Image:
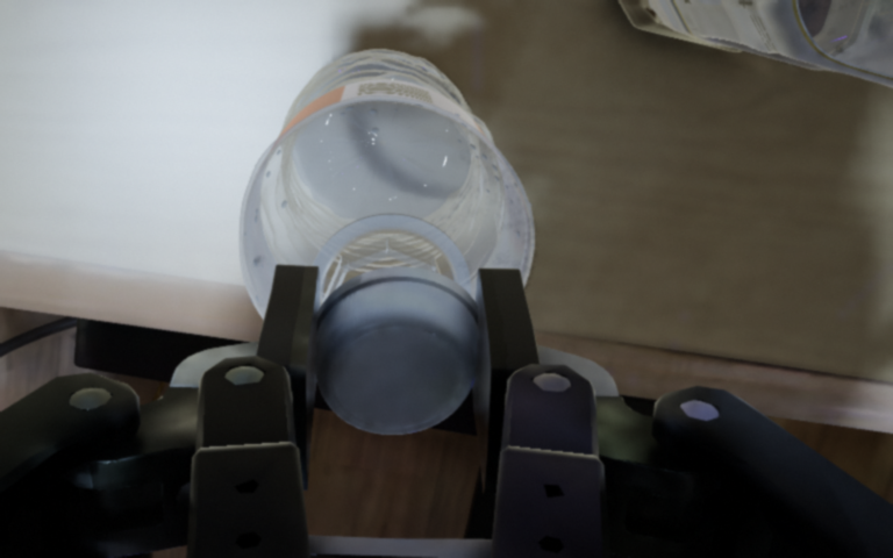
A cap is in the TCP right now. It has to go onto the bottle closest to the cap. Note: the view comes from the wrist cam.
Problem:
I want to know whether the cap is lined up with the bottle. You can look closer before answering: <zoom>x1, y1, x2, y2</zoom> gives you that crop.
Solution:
<zoom>300, 200, 560, 460</zoom>
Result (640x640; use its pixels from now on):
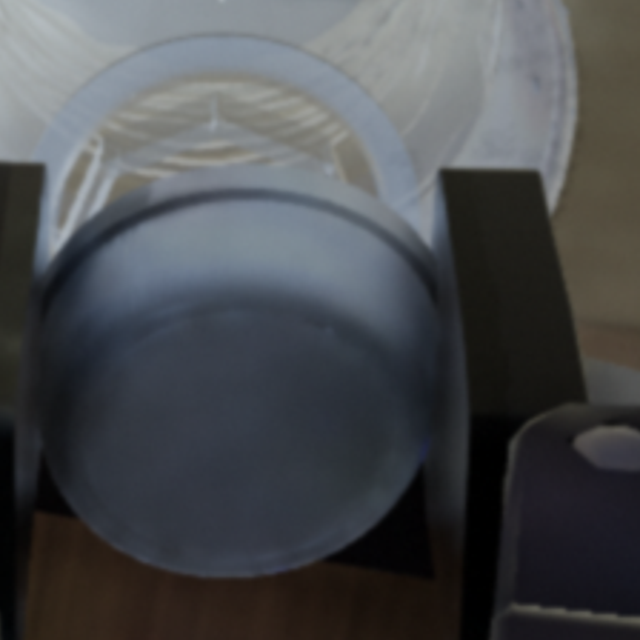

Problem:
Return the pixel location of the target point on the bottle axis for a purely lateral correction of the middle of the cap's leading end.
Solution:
(219, 330)

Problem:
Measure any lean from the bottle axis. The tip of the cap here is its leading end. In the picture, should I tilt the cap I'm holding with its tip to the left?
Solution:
Yes

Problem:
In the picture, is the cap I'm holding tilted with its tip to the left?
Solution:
No

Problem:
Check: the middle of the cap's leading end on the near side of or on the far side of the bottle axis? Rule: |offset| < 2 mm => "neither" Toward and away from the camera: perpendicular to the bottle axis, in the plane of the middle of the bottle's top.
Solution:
neither

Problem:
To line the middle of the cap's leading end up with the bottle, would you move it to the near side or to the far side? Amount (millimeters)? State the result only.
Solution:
Near side, 0.2 mm

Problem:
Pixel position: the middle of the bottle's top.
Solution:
(216, 276)

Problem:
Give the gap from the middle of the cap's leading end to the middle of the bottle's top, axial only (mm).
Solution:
11.8 mm

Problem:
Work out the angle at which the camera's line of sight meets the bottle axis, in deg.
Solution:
18.6°

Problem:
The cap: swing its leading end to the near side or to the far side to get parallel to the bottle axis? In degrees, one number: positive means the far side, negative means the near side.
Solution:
+15.4

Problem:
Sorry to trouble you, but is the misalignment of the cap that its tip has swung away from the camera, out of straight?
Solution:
No

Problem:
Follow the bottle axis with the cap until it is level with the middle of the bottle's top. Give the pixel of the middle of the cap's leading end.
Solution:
(237, 278)

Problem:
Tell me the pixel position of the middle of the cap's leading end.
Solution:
(240, 332)

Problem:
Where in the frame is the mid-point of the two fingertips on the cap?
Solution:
(240, 288)

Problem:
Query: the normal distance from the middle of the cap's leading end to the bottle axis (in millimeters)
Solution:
1.5 mm
